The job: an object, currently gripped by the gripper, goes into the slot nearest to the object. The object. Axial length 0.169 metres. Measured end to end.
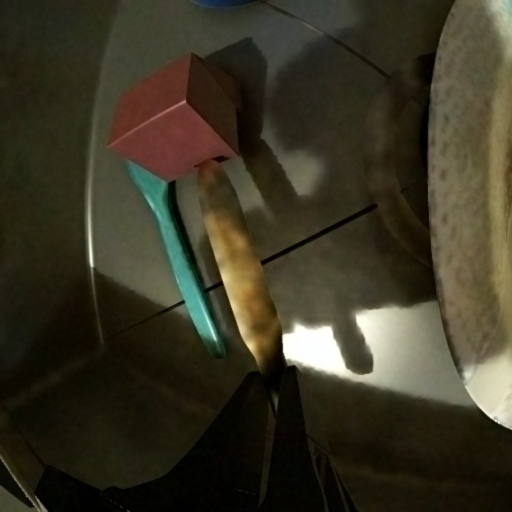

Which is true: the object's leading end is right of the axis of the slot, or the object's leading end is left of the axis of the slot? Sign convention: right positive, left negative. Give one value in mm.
-1.3
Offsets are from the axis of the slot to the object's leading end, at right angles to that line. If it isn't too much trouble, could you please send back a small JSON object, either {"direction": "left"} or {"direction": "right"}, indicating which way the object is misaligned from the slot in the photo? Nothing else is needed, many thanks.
{"direction": "left"}
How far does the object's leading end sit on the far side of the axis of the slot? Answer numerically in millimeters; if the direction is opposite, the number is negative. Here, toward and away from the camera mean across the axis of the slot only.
-2.8
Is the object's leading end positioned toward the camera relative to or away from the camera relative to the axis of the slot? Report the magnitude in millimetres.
Toward, 2.8 mm
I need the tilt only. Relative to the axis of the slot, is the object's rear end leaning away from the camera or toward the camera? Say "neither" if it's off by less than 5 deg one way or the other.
Away
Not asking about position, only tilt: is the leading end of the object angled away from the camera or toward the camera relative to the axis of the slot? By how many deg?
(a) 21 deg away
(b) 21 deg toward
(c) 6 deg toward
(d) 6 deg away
c
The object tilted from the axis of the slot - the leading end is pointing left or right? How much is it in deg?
Left, 14 deg
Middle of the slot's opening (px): (208, 161)
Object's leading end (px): (205, 160)
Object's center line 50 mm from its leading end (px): (238, 269)
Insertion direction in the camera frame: [-0.09, -0.97, 0.23]
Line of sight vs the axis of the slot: 56 deg
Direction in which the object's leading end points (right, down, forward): [-0.31, -0.95, 0.09]
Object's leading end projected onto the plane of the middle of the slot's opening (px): (205, 158)
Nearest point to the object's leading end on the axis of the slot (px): (208, 163)
